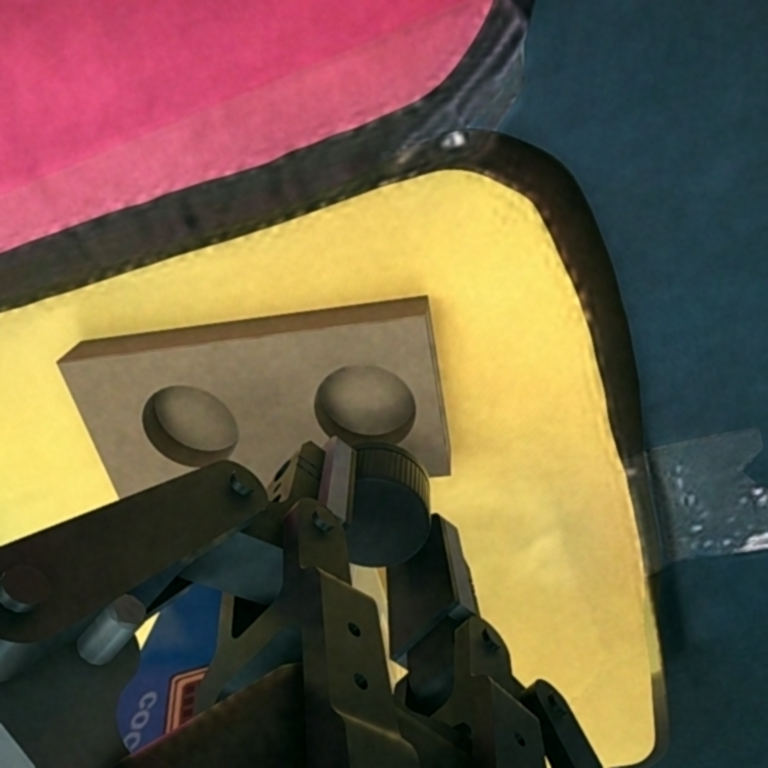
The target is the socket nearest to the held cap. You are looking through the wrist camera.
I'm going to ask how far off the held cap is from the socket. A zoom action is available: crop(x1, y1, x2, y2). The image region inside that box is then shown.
crop(270, 260, 570, 560)
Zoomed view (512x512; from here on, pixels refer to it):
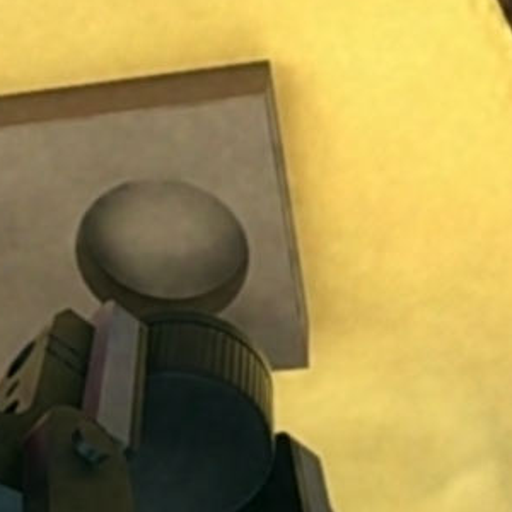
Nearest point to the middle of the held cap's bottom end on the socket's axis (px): (141, 347)

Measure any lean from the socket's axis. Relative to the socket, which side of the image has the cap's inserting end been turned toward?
Left

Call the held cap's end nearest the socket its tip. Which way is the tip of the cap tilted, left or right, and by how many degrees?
Left, 2 degrees
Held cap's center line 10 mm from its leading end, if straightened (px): (175, 426)
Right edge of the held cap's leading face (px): (271, 402)
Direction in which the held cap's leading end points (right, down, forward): [0.05, -0.44, 0.90]
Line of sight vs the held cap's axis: 35°
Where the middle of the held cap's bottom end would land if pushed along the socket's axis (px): (197, 291)

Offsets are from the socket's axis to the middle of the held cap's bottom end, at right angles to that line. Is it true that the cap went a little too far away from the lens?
Yes

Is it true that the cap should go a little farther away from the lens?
No
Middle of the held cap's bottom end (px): (181, 386)
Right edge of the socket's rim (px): (247, 272)
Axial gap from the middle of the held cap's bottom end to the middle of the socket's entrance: 28.7 mm

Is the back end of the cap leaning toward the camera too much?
Yes

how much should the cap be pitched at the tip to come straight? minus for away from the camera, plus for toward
+3°
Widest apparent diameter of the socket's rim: 175 px
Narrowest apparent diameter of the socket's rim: 148 px

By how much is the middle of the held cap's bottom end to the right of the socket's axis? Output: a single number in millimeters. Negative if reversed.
+7.7
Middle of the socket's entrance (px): (161, 255)
